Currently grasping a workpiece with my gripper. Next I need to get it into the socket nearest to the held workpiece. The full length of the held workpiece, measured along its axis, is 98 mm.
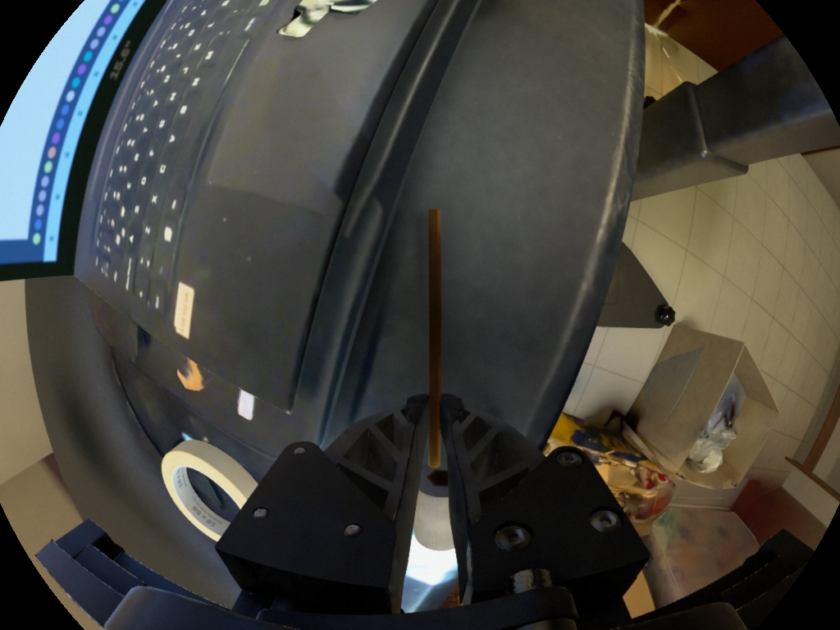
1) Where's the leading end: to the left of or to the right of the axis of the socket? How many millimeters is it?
Left, 3.4 mm
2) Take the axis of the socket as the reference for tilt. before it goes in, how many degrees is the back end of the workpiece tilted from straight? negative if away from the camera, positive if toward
-7°
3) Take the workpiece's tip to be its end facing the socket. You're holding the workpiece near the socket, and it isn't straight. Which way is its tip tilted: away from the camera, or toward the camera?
toward
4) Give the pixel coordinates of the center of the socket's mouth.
(442, 478)
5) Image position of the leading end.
(434, 465)
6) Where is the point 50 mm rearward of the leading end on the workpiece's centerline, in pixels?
(434, 342)
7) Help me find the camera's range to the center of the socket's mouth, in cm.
13.7 cm
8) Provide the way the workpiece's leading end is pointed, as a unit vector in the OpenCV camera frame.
[0.01, 1.00, 0.05]
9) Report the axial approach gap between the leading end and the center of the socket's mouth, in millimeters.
8.1 mm
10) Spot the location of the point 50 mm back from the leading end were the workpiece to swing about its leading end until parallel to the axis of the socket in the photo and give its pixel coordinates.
(434, 345)
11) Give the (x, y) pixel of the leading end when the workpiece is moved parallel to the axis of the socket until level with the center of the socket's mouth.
(434, 480)
